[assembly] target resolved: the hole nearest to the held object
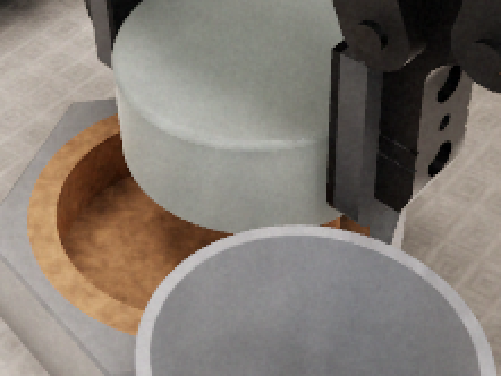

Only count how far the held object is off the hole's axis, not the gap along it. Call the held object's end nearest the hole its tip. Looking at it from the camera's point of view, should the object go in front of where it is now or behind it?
front
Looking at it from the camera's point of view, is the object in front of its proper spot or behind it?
behind
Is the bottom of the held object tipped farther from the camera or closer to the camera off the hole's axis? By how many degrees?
2.9° farther
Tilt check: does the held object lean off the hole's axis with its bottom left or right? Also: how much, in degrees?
2.4° right
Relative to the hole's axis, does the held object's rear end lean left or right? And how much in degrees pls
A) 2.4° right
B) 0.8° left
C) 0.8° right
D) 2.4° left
D
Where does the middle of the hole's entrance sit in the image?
(196, 207)
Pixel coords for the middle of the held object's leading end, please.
(256, 132)
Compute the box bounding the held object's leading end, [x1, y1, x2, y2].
[122, 47, 395, 235]
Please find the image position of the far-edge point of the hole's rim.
(199, 115)
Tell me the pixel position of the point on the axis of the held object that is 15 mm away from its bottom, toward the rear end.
(254, 73)
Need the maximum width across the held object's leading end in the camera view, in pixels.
273
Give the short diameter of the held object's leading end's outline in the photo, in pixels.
188
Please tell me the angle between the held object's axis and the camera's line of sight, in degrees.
45.9
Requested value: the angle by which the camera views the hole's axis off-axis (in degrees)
45.1
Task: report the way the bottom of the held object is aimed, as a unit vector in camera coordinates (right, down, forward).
[0.11, 0.78, 0.62]
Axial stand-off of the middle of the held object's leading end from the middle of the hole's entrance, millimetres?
8 mm
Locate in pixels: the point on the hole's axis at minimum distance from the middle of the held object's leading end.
(195, 174)
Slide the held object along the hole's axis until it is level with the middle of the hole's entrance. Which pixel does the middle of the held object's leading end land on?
(255, 164)
